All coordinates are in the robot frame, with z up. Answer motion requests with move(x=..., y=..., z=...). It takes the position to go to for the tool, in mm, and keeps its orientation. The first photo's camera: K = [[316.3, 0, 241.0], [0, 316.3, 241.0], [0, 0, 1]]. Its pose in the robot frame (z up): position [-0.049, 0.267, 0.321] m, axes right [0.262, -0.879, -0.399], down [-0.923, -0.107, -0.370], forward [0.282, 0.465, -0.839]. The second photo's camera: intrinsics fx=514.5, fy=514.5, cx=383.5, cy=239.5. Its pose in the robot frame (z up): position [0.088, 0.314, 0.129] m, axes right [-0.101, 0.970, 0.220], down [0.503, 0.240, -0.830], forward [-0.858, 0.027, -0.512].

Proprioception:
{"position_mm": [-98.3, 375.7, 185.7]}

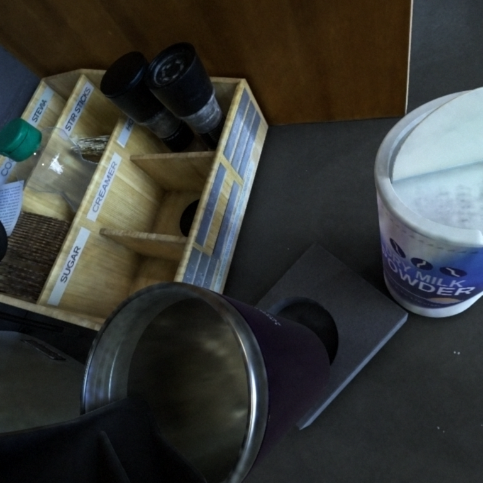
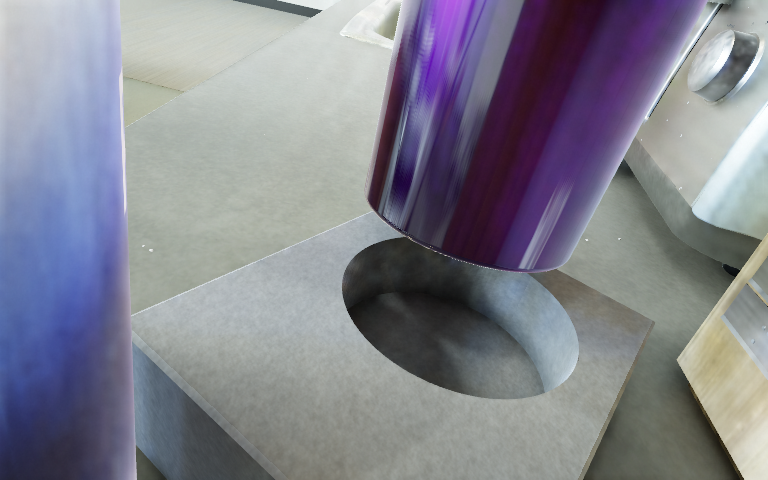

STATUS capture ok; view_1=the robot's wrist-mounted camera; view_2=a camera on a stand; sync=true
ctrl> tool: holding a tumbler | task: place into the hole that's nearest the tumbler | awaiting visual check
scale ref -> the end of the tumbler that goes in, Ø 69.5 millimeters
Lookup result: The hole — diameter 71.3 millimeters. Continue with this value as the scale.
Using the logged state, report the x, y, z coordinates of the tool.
[-98.3, 375.7, 185.7]
